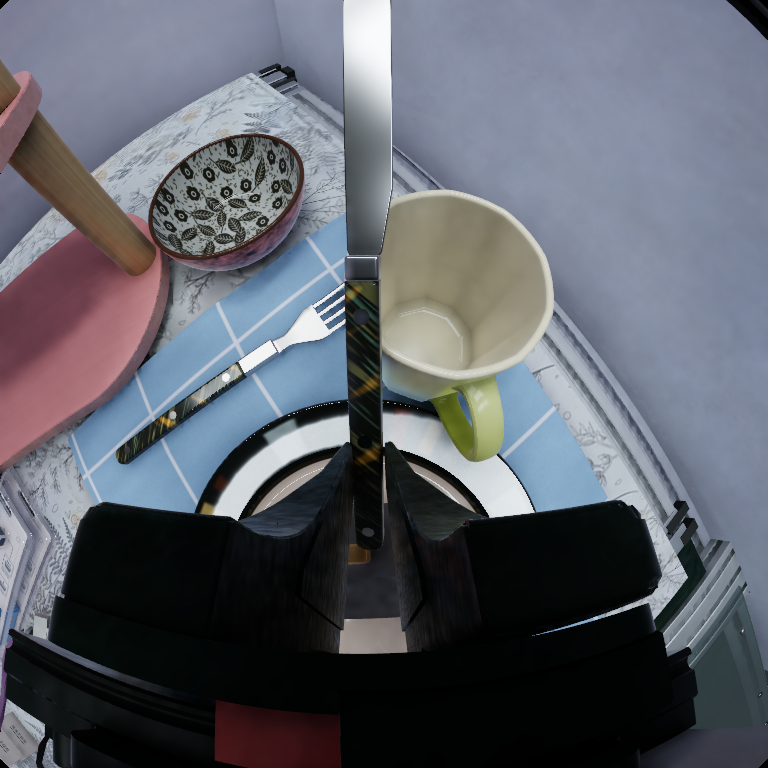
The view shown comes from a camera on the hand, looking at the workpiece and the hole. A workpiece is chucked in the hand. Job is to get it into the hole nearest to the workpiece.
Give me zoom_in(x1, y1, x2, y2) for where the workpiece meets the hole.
zoom_in(320, 480, 440, 600)
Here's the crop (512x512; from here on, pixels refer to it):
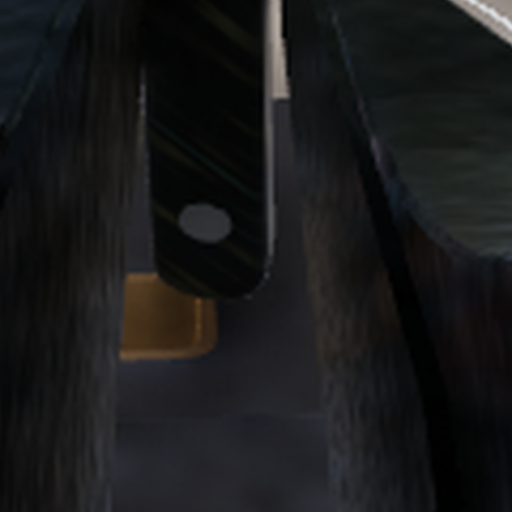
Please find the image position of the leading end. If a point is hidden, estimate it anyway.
(214, 279)
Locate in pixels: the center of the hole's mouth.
(132, 316)
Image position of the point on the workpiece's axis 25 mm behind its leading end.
(208, 108)
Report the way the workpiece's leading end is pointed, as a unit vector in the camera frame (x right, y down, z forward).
[0.00, 0.93, 0.37]
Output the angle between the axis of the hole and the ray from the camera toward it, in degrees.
42.8°
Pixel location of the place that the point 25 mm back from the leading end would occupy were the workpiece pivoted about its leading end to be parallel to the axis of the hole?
(210, 106)
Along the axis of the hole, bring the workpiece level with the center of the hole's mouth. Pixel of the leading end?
(215, 301)
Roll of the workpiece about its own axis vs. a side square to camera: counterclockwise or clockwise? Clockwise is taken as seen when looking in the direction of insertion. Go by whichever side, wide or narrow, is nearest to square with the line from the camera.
clockwise
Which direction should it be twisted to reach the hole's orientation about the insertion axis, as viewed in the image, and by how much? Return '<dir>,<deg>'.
counterclockwise,10.4
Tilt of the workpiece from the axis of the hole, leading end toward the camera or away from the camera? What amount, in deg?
away, 0.8°
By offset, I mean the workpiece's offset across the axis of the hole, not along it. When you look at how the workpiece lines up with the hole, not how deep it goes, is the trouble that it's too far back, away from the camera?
Yes
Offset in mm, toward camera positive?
-1.7 mm
